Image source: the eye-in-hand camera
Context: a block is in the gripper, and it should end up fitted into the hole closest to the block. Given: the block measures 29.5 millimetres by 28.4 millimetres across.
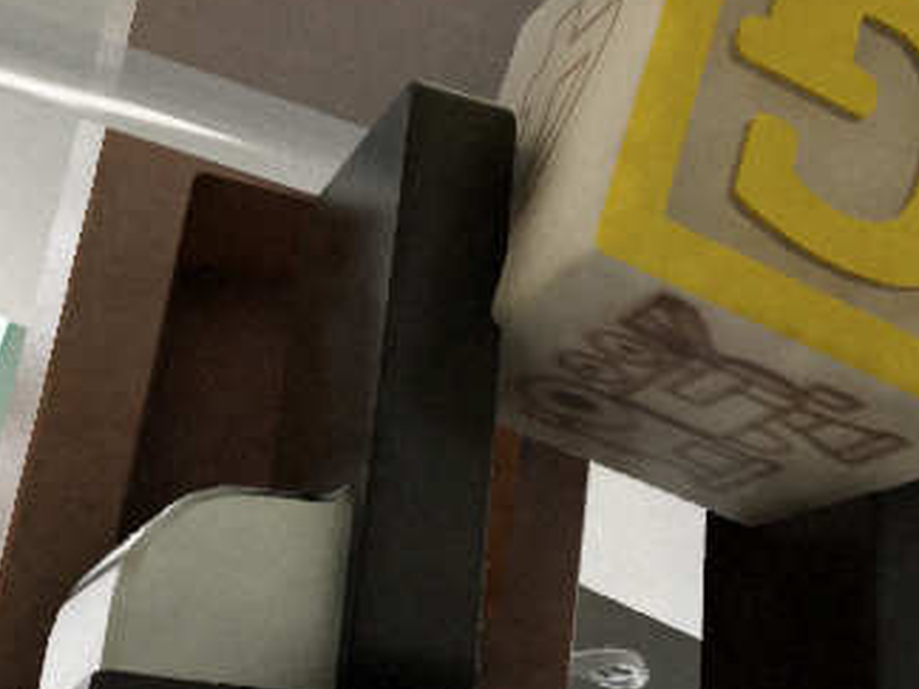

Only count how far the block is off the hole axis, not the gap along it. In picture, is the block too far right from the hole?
Yes

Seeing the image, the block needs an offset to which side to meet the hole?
The left

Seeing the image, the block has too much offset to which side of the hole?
The right

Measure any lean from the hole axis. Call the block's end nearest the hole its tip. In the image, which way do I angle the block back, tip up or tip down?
Tip down

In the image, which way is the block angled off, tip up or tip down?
Tip up

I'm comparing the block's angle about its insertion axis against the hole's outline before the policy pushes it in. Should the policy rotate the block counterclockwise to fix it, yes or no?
Yes.

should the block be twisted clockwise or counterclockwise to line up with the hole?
counterclockwise

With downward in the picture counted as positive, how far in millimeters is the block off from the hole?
-4.9 mm

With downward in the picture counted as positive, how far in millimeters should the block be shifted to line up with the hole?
+4.9 mm

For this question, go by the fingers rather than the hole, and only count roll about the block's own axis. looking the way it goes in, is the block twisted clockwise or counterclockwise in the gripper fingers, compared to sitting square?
clockwise

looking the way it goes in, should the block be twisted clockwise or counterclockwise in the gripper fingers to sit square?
counterclockwise

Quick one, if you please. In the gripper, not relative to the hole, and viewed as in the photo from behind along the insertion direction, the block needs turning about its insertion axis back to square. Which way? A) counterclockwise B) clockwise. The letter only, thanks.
A
